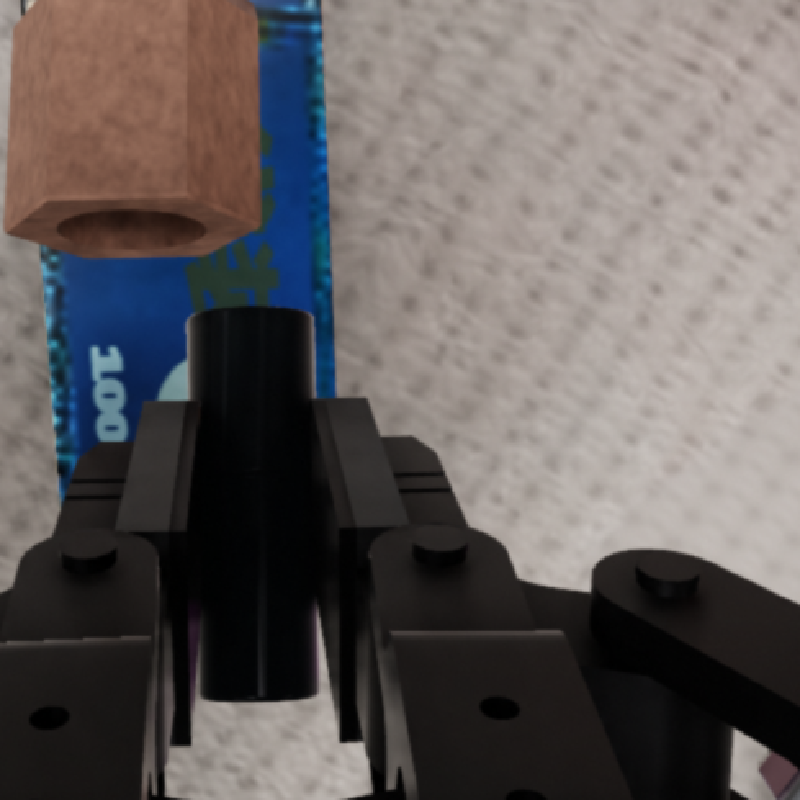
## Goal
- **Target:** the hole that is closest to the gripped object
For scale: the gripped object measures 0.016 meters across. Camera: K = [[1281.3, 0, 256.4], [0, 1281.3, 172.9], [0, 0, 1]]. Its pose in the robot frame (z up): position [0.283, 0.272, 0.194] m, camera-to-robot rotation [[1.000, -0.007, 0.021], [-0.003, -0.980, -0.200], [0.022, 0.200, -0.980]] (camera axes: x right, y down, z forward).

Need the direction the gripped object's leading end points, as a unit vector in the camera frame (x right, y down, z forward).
[-0.02, -0.95, 0.30]

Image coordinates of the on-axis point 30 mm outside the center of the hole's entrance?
(128, 462)

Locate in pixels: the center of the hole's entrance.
(132, 230)

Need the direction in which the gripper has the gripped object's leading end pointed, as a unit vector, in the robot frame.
[-0.01, 0.88, -0.48]

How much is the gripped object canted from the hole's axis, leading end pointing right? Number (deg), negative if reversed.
-0.6

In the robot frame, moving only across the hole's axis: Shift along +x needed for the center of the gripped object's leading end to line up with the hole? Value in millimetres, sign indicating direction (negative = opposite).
-15.4

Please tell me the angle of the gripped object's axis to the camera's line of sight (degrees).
79.1°

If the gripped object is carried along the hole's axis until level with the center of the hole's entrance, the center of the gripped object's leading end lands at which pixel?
(248, 217)

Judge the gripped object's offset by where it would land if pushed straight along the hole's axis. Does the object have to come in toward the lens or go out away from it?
out

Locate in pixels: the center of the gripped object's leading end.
(250, 317)

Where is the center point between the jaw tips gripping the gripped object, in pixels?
(256, 500)

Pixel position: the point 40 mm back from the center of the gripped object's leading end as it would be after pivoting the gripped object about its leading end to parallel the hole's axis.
(254, 659)

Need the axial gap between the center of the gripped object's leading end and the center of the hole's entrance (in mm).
13.0 mm

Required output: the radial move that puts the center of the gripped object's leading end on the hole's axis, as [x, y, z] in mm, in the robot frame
[-15.4, -2.8, -5.0]
